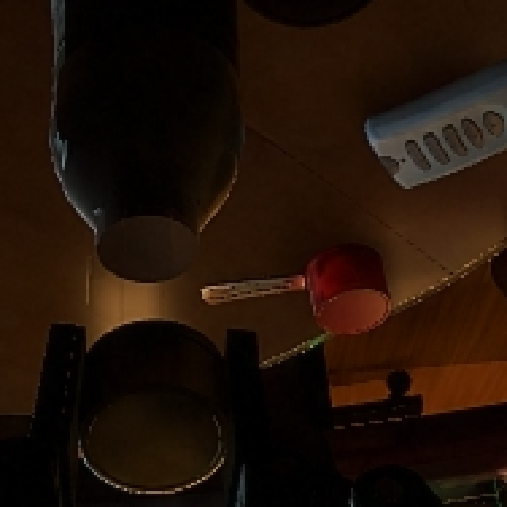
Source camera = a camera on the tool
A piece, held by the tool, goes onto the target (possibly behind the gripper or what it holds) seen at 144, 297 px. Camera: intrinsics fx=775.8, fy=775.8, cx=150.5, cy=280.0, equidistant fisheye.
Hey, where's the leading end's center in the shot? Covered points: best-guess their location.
(153, 380)

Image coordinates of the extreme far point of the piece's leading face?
(153, 433)

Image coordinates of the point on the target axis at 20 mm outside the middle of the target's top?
(144, 371)

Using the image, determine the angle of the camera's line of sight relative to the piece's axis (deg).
40°

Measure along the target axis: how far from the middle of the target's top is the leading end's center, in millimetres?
17.5 mm

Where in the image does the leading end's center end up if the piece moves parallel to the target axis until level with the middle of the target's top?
(152, 317)

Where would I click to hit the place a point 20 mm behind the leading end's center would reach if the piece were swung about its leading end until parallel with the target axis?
(154, 460)

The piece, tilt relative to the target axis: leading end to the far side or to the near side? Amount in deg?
Far side, 18°

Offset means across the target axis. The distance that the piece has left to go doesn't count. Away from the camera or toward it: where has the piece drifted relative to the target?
Away from it

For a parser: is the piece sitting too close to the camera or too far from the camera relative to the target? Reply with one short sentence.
It is too far from the camera.
